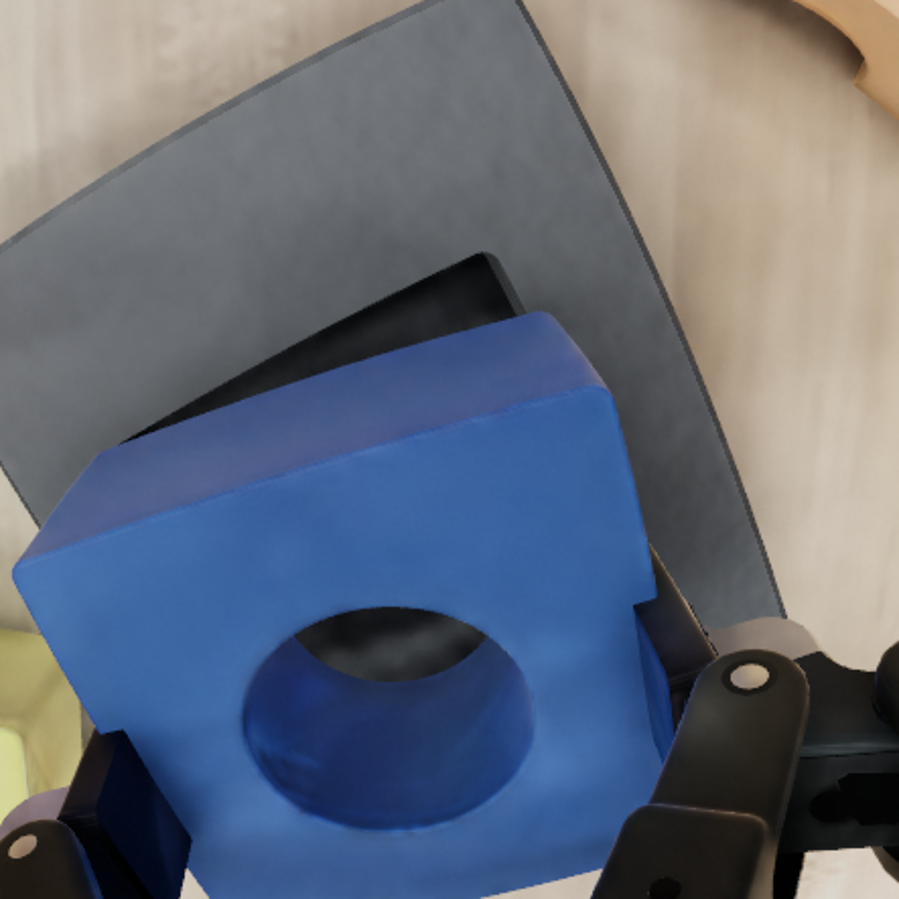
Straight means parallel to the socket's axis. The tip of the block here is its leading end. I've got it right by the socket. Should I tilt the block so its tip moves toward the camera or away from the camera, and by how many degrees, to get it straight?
Tip away from the camera, 7°

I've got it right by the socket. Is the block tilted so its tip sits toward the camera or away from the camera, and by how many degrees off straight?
Tip toward the camera, 7°

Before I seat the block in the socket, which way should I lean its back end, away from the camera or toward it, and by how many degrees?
Toward the camera, by 7 degrees.

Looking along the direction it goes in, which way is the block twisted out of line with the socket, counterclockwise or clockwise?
It's twisted 9° clockwise out of line.

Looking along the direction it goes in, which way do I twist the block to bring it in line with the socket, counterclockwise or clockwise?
Twist it 9° counterclockwise.

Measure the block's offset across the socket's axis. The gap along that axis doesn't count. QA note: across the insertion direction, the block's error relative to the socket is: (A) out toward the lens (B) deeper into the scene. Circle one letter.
B
